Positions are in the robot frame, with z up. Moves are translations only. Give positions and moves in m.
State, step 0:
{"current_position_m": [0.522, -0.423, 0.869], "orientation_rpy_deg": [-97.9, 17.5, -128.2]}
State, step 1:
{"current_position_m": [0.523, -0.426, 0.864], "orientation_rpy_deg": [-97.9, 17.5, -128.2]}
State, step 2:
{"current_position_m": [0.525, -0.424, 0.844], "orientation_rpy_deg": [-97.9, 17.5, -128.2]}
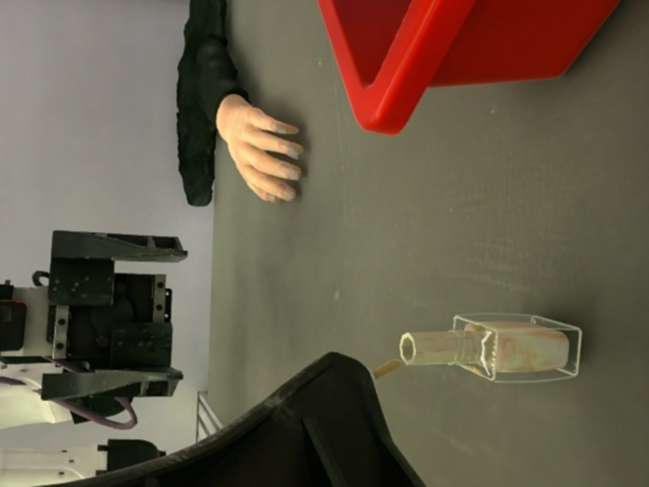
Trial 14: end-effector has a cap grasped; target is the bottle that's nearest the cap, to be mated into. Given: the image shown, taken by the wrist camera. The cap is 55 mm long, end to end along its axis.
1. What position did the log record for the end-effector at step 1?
[0.523, -0.426, 0.864]

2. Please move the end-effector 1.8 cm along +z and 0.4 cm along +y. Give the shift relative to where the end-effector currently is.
[0.000, 0.004, 0.018]

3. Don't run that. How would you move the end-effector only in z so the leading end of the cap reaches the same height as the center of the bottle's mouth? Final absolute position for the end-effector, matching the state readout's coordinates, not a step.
[0.525, -0.424, 0.841]
